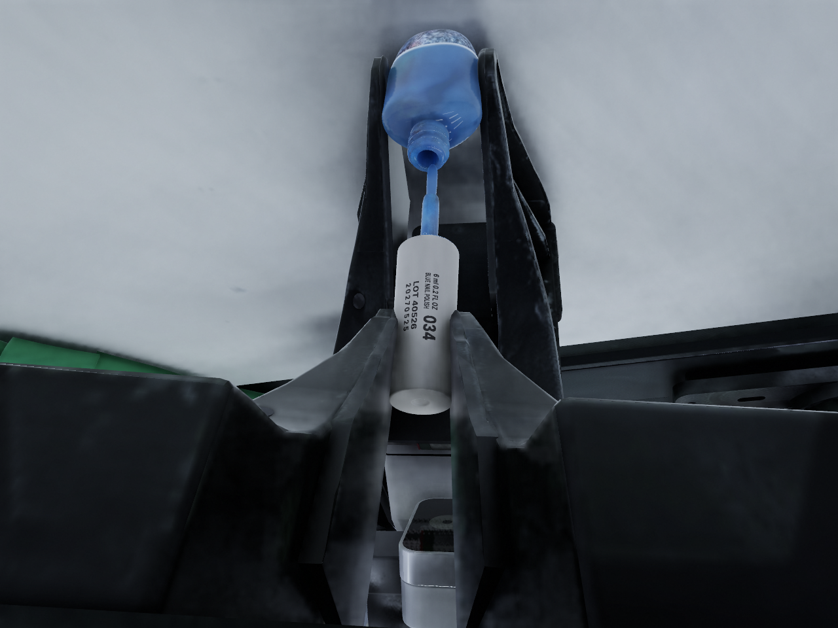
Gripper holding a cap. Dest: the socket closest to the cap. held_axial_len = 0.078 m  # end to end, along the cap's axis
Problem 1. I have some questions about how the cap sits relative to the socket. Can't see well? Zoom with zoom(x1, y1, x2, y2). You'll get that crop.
zoom(370, 100, 500, 230)
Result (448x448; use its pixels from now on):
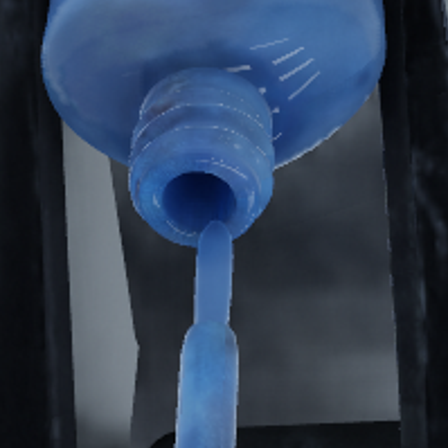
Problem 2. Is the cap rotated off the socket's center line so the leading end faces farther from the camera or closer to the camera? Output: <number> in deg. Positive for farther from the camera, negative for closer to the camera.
-1
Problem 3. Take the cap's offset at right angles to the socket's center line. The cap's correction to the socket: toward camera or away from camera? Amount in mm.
Toward camera, 2.4 mm.
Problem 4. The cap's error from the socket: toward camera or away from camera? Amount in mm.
Away from camera, 2.4 mm.
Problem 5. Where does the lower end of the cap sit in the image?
(216, 226)
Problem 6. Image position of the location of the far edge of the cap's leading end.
(215, 238)
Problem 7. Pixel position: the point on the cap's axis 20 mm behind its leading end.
(207, 396)
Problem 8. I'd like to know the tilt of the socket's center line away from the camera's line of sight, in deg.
41 degrees
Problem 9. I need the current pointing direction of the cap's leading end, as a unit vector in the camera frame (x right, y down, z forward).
[0.05, -0.84, 0.54]
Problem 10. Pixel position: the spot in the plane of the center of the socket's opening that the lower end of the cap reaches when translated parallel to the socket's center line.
(216, 224)
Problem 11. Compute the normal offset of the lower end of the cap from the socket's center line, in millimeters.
2.9 mm
